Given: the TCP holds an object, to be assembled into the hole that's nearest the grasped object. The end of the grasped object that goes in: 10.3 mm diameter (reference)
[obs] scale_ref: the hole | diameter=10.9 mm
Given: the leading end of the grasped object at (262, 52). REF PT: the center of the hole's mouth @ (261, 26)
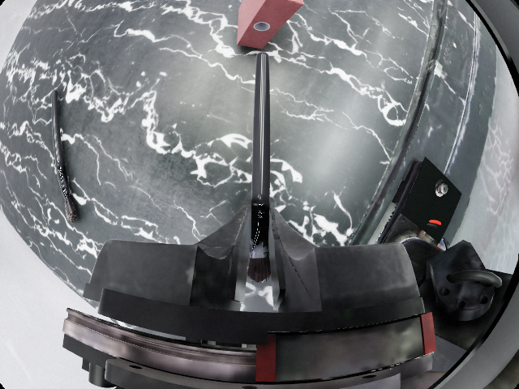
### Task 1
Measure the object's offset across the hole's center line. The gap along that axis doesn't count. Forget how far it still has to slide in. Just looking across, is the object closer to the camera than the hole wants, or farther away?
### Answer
closer

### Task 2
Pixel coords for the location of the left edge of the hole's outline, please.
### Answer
(254, 26)

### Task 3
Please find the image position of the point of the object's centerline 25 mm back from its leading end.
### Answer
(262, 83)

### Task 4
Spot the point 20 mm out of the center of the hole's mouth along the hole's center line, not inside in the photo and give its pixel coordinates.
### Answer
(261, 47)

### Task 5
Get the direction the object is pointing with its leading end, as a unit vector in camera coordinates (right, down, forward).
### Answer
[0.01, -0.99, -0.14]

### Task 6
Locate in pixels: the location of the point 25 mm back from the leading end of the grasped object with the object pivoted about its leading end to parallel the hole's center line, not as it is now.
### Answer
(262, 83)

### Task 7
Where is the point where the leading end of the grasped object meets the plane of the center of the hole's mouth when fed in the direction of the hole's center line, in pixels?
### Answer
(262, 23)
